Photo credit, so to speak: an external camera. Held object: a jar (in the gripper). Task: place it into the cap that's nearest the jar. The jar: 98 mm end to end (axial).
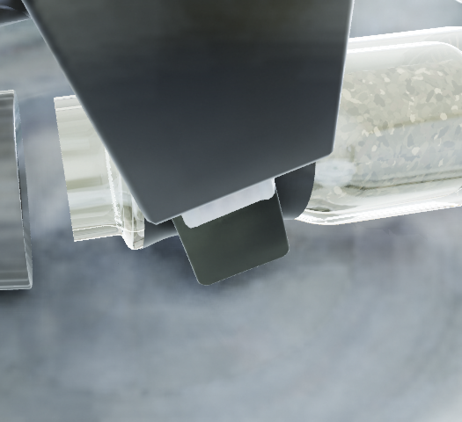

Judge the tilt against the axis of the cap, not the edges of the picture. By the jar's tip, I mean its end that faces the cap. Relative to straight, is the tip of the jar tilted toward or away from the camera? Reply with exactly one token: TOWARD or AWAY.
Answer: AWAY
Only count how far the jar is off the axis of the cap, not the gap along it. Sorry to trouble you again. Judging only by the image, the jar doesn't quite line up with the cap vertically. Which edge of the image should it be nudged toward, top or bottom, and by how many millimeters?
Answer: Bottom, 4 mm
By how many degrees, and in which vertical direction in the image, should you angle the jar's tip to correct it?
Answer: 3.7° up
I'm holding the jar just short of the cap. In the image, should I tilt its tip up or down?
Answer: Up
